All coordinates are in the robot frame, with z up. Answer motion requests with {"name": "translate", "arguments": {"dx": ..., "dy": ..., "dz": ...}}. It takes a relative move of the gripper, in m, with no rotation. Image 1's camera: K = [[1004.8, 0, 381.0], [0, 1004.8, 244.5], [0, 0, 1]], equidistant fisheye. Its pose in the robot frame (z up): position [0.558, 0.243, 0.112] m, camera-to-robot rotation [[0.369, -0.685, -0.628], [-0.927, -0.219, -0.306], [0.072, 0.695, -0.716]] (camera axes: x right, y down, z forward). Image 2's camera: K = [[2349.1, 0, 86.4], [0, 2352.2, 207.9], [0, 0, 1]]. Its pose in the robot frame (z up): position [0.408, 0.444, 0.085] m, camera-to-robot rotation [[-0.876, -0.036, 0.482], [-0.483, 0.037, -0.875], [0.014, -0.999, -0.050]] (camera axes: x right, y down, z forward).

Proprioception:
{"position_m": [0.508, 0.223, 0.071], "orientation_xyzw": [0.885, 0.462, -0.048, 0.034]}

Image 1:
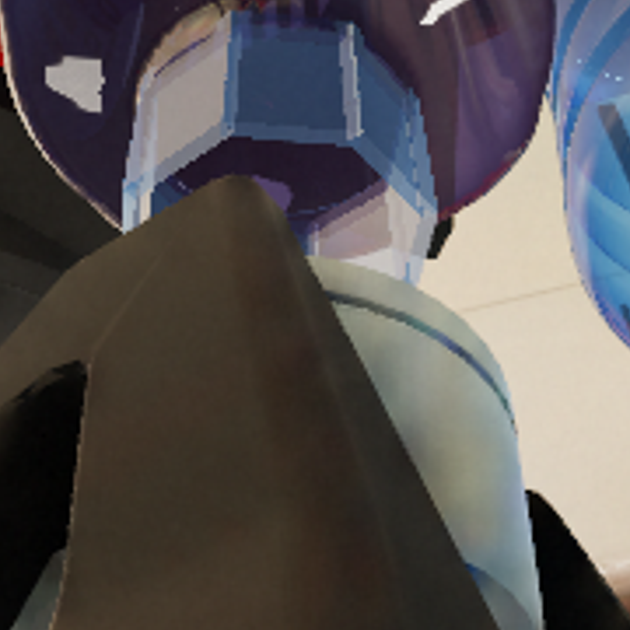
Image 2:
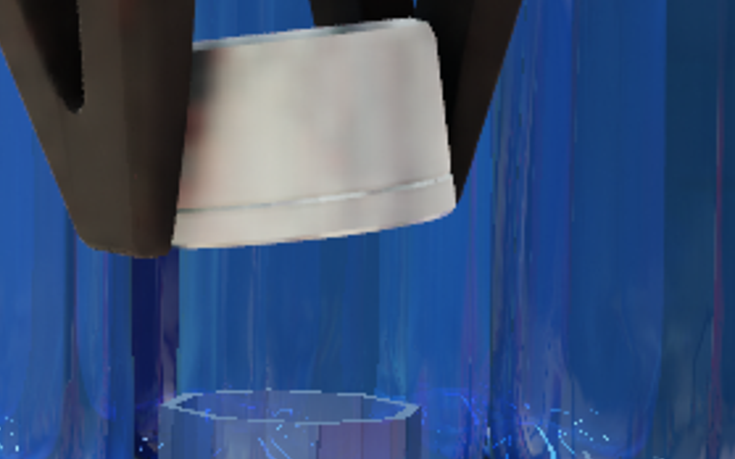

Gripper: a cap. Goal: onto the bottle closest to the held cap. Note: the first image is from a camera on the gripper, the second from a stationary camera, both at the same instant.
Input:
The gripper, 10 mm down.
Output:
{"name": "translate", "arguments": {"dx": 0.000, "dy": 0.000, "dz": -0.010}}
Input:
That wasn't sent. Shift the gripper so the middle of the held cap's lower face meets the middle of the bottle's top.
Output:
{"name": "translate", "arguments": {"dx": 0.000, "dy": 0.000, "dz": -0.018}}
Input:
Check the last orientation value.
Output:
[0.885, 0.462, -0.048, 0.034]
